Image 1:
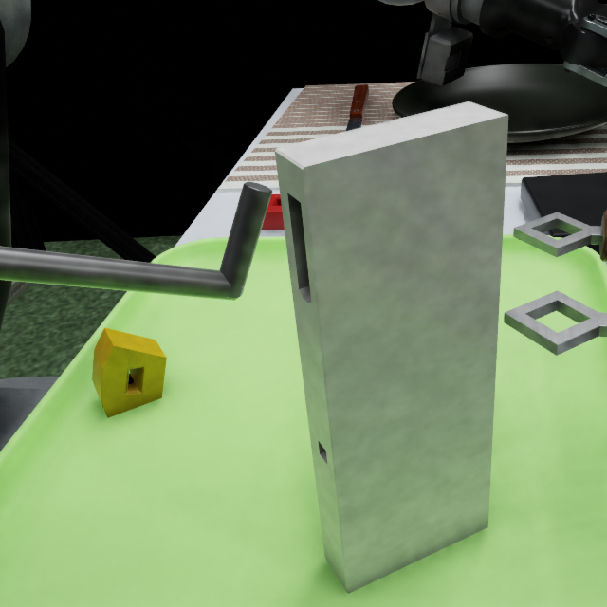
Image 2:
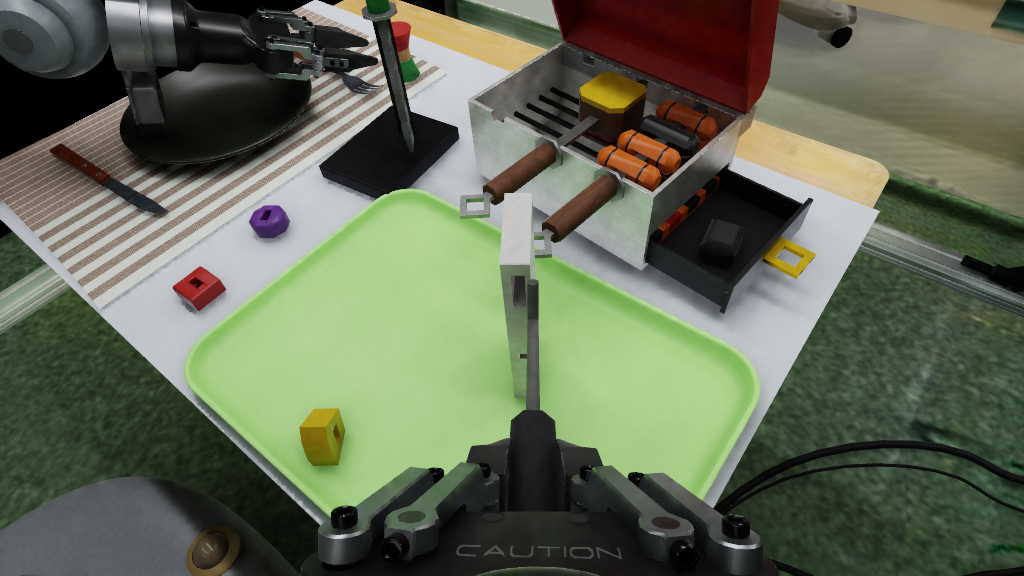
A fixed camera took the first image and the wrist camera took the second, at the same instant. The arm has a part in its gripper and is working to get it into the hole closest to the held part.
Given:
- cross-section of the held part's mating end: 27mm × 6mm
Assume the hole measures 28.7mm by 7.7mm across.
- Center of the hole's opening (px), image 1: (300, 251)
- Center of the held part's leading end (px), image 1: (253, 245)
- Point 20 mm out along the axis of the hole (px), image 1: (224, 273)
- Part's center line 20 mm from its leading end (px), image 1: (170, 233)
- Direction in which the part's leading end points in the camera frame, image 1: [0.85, 0.08, 0.52]
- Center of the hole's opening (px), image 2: (518, 292)
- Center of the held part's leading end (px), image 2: (533, 301)
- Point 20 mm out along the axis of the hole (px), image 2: (517, 320)
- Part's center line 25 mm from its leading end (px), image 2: (532, 324)
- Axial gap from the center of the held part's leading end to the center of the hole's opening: 14.3 mm
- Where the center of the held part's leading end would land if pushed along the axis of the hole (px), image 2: (533, 281)
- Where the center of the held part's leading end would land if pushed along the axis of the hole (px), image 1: (311, 228)
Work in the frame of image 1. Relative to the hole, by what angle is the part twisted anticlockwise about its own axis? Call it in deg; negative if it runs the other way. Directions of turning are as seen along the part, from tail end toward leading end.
-1
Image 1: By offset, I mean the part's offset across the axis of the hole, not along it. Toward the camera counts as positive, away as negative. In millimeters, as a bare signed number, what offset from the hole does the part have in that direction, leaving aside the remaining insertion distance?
12.0
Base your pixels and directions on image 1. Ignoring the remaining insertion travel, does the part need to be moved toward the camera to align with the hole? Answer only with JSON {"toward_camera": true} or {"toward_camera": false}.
{"toward_camera": false}
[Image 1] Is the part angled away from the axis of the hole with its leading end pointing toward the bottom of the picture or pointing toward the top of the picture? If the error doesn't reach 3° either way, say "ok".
Down
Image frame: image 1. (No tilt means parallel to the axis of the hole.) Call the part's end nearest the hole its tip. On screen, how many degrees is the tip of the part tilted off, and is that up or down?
21°, down
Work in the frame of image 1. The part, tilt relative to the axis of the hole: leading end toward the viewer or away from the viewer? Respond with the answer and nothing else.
Away
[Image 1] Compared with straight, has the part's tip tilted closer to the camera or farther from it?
Farther from the camera.
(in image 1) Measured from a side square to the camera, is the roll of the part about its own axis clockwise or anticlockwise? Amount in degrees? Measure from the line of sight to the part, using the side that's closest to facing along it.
19° clockwise
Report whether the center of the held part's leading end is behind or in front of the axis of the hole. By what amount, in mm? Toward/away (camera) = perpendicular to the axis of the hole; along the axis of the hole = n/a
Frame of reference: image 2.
10.0 mm in front
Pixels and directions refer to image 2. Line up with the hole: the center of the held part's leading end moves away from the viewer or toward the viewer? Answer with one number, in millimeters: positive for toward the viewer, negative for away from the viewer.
-10.0
